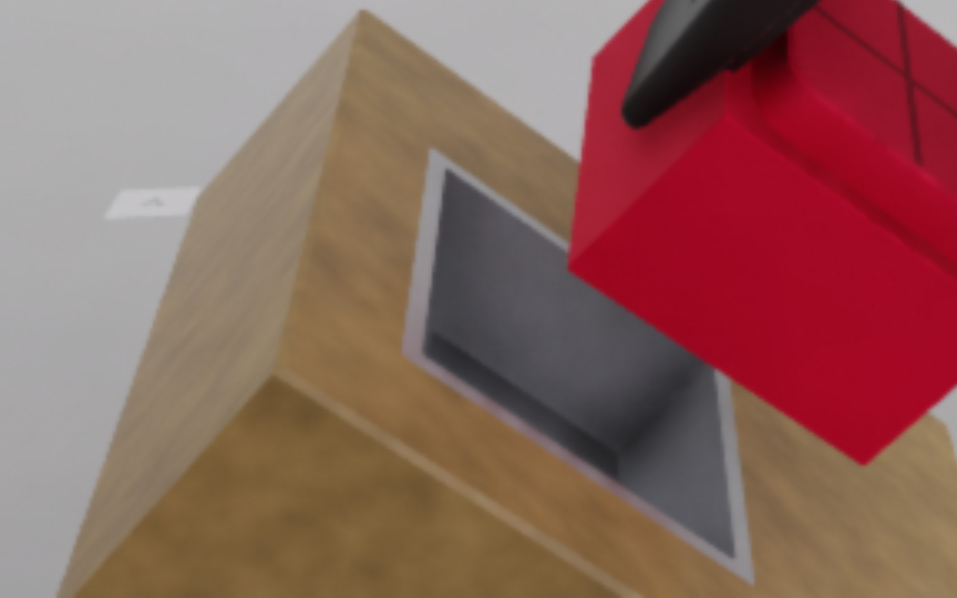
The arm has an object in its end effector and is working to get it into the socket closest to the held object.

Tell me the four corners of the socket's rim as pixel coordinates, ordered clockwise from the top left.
[445, 167], [712, 353], [736, 561], [422, 354]

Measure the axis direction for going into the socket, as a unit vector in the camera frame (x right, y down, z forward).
[-0.67, 0.72, 0.18]

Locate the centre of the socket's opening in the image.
[583, 354]

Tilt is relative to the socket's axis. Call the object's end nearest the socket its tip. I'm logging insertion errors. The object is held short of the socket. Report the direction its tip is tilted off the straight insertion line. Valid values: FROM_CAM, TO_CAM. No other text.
FROM_CAM

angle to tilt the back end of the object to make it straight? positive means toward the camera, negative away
-8°

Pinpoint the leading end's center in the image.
[721, 253]

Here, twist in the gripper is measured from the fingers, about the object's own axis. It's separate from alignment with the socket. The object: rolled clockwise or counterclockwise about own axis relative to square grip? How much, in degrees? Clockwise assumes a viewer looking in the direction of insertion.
1° counterclockwise

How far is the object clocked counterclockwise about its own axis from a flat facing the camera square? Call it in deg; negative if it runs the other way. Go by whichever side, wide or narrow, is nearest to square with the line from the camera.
26

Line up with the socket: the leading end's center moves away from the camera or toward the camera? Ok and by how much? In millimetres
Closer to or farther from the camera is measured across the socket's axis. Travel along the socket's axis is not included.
1.3 mm toward

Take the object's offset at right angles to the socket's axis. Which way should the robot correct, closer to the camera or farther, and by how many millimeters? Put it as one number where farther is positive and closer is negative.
-1.3 mm

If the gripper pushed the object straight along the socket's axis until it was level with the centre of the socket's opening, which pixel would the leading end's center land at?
[610, 372]

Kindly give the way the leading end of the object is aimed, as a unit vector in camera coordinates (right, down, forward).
[-0.68, 0.66, 0.32]
